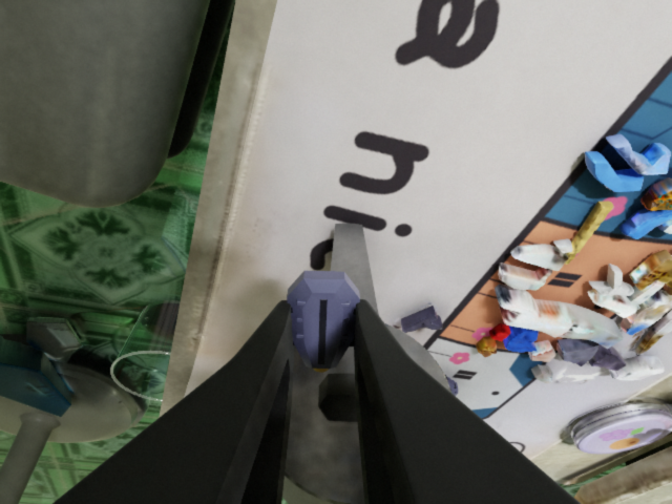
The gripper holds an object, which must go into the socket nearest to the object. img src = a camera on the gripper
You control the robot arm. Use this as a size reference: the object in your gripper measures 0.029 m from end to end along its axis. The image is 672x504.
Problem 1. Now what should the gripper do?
Tilt the object's back end 18° toward the viewer, pivoting on its leading end. Move the object 10.8 mm to the right. Then slide it straight in.
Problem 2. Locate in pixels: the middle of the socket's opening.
(355, 396)
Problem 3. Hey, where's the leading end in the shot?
(320, 366)
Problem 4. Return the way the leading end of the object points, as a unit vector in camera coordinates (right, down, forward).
[-0.04, 0.89, 0.45]
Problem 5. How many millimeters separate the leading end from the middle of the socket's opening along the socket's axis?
17.1 mm
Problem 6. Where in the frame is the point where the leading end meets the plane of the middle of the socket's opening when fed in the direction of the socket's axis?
(319, 396)
